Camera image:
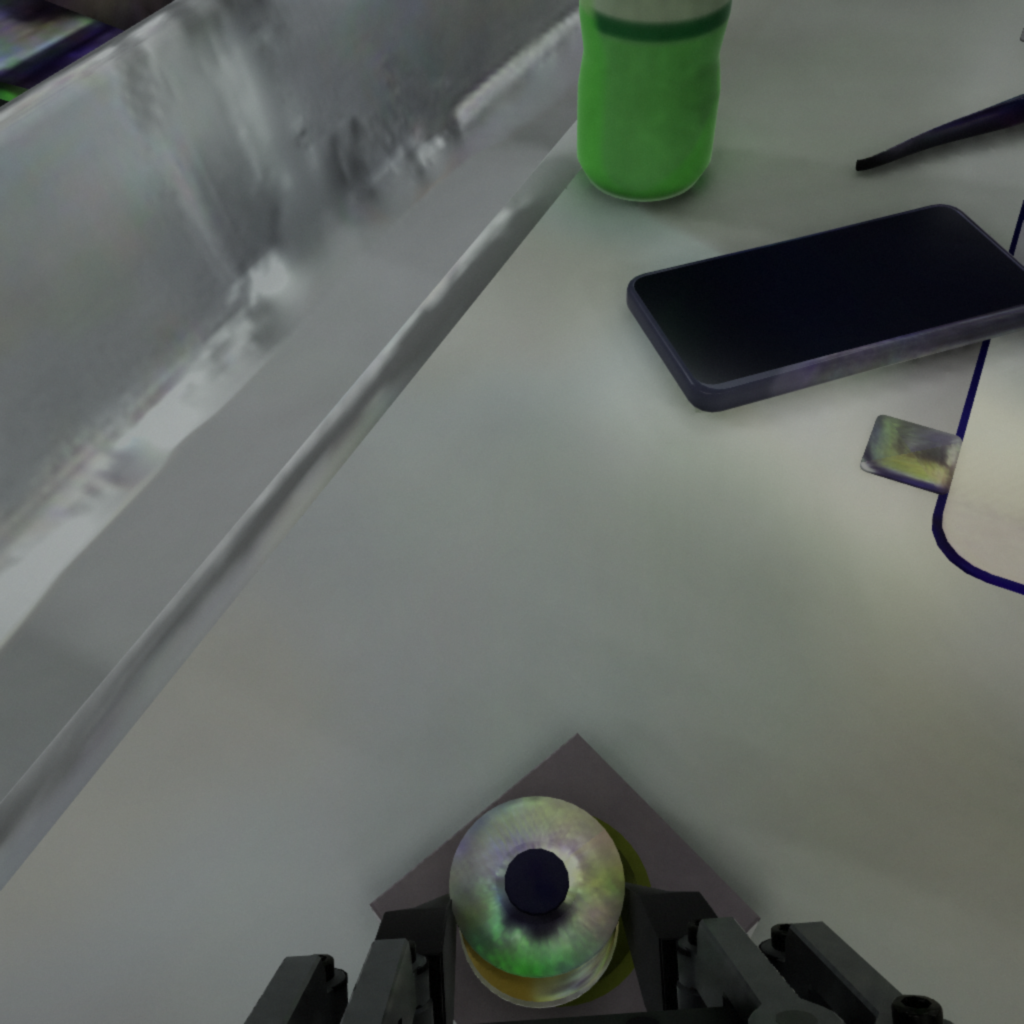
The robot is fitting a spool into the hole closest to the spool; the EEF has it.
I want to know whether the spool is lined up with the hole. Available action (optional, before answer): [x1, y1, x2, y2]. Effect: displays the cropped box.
[330, 624, 730, 1024]
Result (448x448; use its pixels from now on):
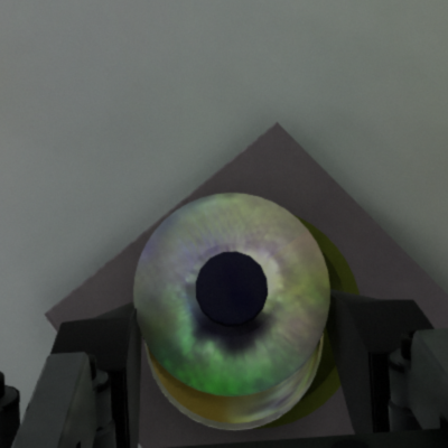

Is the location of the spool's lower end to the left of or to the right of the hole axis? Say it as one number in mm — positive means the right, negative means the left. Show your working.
Lower end at (233, 332), hole at (254, 310)
Gap along the axis ≈ 11.8 mm
Pushed straight in, it lands at (234, 349)
Its miss has a component of 20.6 px to the left
Scale that way ≈ 4.52 px/mm
Offset = 20.6 / 4.52 = 4.6 mm
=> -4.6

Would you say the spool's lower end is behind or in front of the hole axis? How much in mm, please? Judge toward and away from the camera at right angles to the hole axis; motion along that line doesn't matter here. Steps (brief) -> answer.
Lower end at (233, 332), hole at (254, 310)
Gap along the axis ≈ 11.8 mm
Pushed straight in, it lands at (234, 349)
Its miss has a component of 38.0 px toward the viewer
Scale that way ≈ 4.7 px/mm
Offset = 38.0 / 4.7 = 8.1 mm
=> 8.1 mm in front

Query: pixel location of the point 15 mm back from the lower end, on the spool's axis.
(232, 309)

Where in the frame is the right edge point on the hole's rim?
(347, 308)

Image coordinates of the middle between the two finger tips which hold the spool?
(231, 303)

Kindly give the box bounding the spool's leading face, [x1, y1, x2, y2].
[145, 244, 322, 429]

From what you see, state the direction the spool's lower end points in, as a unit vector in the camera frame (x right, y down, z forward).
[0.04, 0.63, 0.77]

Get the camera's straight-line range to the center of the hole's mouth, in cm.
25.9 cm

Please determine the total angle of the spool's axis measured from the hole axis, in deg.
0
